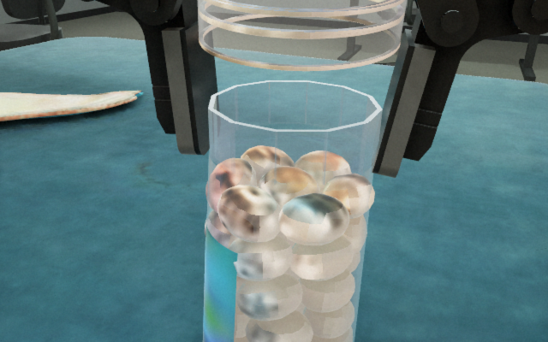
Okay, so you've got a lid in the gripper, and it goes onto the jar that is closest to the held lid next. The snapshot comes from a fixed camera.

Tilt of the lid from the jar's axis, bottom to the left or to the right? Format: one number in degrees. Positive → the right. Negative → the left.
0.3
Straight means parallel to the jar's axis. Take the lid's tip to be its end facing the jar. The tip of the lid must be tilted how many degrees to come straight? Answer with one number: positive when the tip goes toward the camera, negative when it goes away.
+5.5°
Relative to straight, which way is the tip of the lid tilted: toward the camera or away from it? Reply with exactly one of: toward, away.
away
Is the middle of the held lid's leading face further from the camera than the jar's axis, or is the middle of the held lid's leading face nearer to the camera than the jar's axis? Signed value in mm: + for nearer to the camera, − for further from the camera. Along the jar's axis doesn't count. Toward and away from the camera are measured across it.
-4.9
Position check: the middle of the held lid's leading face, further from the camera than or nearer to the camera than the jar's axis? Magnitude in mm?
4.9 mm further
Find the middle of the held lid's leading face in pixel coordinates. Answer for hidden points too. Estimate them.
(298, 38)
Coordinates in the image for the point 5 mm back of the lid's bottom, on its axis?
(299, 20)
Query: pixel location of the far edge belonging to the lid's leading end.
(299, 15)
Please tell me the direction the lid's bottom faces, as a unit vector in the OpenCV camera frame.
[-0.01, 0.86, 0.51]
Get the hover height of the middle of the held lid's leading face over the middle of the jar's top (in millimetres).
16.7
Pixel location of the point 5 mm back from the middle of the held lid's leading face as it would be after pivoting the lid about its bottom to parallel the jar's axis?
(299, 20)
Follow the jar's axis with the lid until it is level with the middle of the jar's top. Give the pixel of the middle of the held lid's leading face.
(296, 97)
